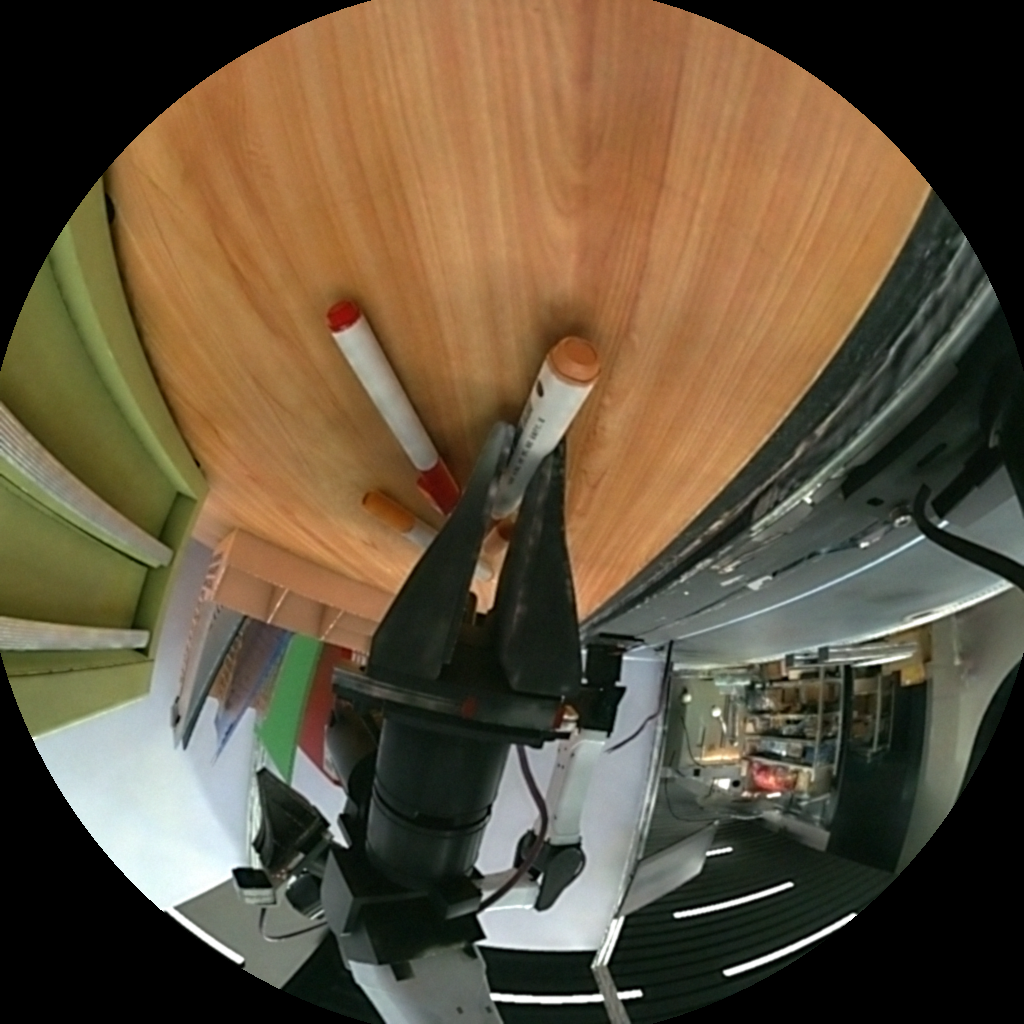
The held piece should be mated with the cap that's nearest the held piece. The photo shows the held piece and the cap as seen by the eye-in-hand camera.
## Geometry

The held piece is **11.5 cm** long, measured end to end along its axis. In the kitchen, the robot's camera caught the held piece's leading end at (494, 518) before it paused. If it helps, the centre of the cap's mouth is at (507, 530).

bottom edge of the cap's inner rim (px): (507, 540)
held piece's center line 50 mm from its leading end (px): (516, 475)
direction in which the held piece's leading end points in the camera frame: [-0.20, 0.33, 0.92]
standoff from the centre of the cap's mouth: 8.3 mm
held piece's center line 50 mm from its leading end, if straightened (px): (531, 471)
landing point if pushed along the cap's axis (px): (490, 524)

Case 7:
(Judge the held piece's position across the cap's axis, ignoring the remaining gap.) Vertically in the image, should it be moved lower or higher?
Lower

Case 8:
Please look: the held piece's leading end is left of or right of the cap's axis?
left

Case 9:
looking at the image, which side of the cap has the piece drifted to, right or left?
left

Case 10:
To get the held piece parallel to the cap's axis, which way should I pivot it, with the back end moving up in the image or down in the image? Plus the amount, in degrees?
up, 3 deg

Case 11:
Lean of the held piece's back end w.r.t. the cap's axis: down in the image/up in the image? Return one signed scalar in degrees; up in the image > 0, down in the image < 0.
-3

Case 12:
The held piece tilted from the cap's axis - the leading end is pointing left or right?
right
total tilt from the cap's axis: 7 deg
